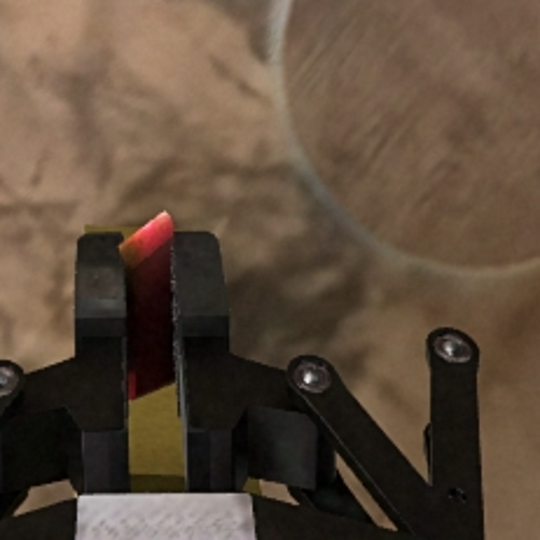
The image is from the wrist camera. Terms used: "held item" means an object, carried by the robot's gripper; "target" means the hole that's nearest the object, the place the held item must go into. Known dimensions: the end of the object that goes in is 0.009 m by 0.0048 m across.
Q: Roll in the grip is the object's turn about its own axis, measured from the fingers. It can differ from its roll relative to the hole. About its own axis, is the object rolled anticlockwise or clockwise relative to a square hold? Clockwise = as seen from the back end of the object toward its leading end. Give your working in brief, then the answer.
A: Across its leading end, its midline runs from (125, 398) to (171, 380)
Square in the fingers, that would run from (122, 389) to (175, 388)
So it's rolled about 26° anticlockwise
Answer: anticlockwise
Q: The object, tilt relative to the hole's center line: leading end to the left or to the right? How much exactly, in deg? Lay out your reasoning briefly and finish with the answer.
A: Leading end at (148, 389)
20 mm back along its center line: (145, 267)
If it were straight, that would be at (154, 259)
The difference has a component of 8.2 px to the left
At about 6.1 px/mm, that's 8.2 / 6.1 = 1.3 mm
Its back end leans asin(1.3 / 20) = 4° that way, so its leading end points to the right
Answer: 4° right
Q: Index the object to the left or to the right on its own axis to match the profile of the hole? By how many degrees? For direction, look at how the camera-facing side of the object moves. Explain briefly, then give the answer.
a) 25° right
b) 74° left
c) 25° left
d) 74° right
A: Across its leading end, its midline runs from (125, 398) to (171, 380)
Matched to the hole, that would run from (122, 389) to (175, 388)
So it's rolled about 25° to the right
Answer: c
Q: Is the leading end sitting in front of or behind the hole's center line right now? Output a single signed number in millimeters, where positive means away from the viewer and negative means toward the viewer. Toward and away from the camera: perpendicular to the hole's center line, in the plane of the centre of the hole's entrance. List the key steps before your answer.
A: Leading end at (148, 389), hole at (162, 494)
Gap along the axis ≈ 15.9 mm
Pushed straight in, it lands at (144, 494)
Its miss has a component of 1.9 px toward the viewer
Scale that way ≈ 4.19 px/mm
Offset = 1.9 / 4.19 = 0.5 mm
Answer: -0.5
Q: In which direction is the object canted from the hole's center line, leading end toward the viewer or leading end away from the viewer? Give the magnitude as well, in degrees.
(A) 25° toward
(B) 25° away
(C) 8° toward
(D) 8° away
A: D
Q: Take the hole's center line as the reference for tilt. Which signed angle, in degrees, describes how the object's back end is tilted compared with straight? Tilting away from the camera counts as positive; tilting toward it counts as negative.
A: -8°
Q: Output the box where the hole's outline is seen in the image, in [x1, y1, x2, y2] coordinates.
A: [119, 473, 206, 517]
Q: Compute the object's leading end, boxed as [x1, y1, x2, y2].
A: [119, 371, 178, 407]
